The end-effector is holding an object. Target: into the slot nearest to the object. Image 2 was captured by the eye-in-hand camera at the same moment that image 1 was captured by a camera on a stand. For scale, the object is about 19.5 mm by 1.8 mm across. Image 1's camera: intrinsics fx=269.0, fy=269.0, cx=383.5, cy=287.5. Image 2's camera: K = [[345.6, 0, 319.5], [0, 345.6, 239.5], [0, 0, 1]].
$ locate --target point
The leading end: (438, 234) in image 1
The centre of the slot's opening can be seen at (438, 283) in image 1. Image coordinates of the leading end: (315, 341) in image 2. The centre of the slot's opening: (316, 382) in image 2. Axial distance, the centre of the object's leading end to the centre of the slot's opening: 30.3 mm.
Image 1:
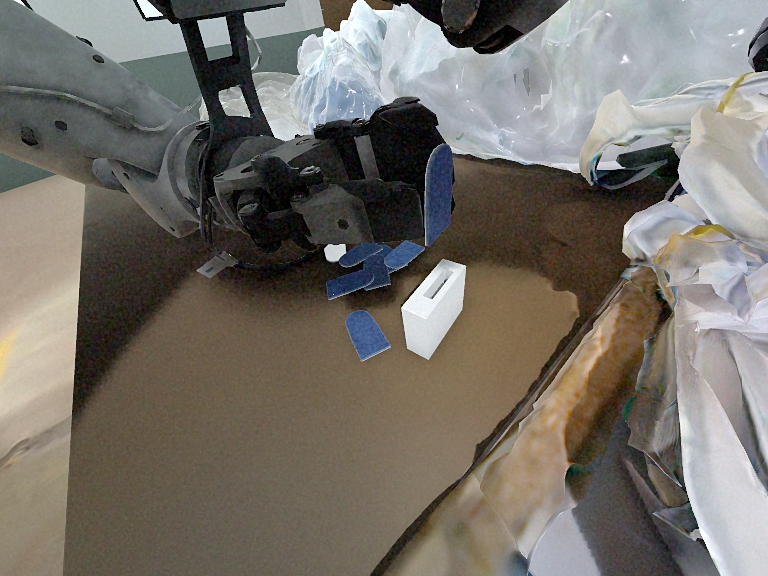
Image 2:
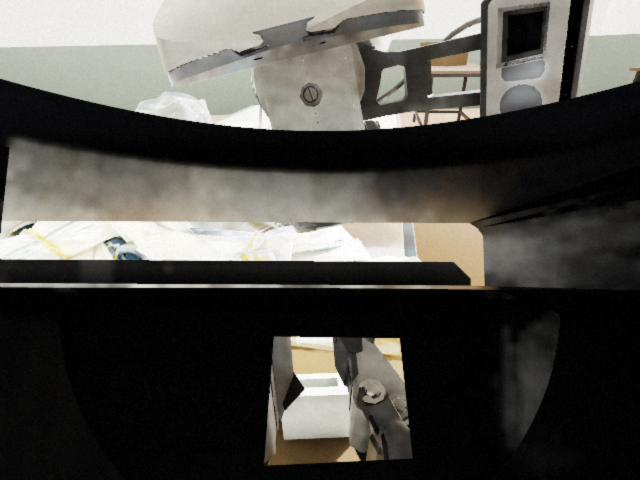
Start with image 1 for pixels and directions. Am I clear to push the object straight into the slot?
Yes. It's lined up and straight, so slide it straight in.
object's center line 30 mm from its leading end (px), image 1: (439, 166)
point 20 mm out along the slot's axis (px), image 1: (438, 252)
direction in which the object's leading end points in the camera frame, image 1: [0.13, 0.69, 0.71]
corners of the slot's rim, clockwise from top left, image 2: (294, 379), (337, 377), (338, 386), (294, 388)
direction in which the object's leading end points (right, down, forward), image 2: [0.01, 0.89, 0.46]
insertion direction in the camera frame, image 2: [0.02, 0.88, 0.48]
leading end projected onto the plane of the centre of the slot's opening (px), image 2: (316, 383)
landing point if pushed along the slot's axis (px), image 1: (438, 283)
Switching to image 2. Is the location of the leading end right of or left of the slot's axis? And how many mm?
right, 0.3 mm
